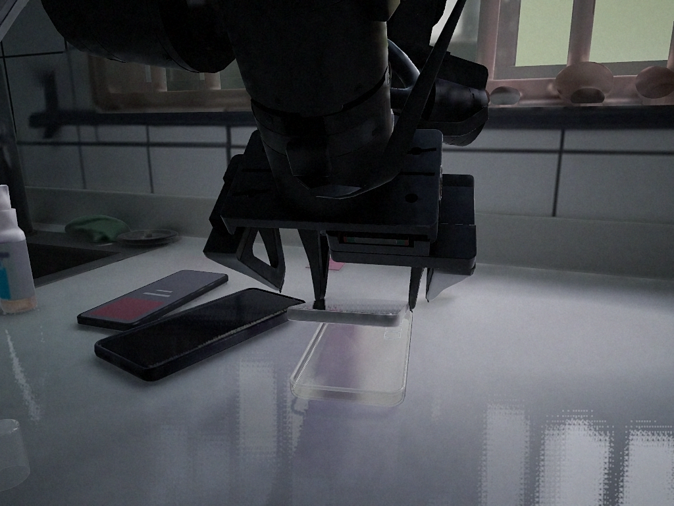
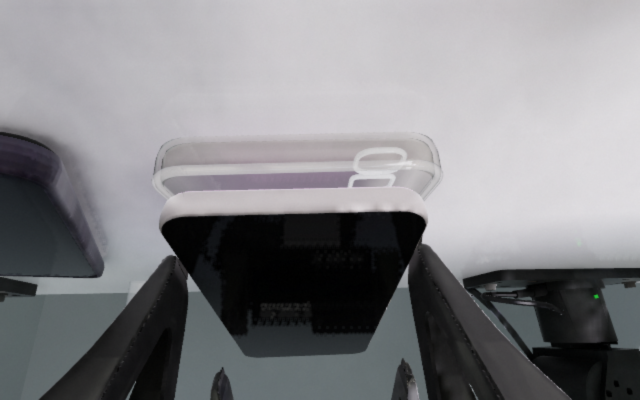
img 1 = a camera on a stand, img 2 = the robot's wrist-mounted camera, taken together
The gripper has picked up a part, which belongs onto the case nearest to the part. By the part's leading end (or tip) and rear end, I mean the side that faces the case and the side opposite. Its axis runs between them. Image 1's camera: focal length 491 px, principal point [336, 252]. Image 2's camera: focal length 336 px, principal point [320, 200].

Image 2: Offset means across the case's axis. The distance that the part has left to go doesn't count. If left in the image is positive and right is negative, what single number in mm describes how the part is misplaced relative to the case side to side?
+1.9 mm
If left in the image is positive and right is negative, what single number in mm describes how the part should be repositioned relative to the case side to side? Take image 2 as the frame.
-1.9 mm
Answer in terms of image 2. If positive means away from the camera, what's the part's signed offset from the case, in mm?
+3.9 mm
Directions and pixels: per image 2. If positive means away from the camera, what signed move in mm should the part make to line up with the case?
-3.9 mm
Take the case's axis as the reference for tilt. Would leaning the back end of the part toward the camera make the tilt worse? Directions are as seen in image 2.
Yes
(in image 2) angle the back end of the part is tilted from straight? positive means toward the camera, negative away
+17°
